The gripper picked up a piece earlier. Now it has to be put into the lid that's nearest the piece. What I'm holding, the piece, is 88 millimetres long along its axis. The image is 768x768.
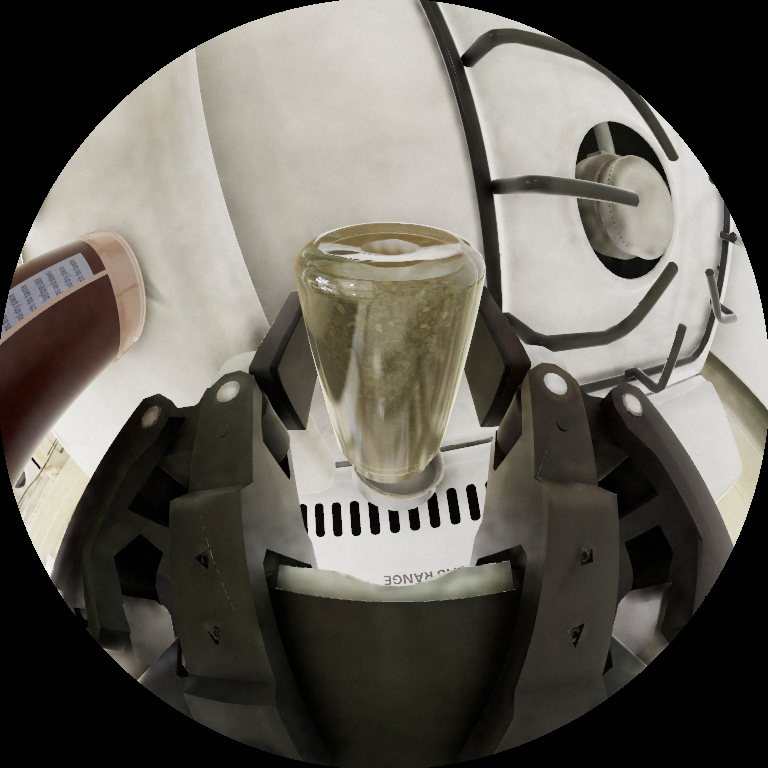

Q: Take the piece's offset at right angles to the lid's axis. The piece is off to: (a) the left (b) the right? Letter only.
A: a
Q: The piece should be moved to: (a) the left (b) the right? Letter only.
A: b
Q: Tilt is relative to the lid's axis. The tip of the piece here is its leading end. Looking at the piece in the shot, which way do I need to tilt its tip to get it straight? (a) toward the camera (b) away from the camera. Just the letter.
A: a
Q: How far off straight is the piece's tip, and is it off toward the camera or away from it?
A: 13°, away from the camera
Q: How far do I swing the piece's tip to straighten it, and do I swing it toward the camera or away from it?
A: 13°, toward the camera
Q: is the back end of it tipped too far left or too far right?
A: left
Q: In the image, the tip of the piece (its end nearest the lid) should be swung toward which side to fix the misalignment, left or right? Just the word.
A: left
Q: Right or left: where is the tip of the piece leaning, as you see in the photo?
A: right
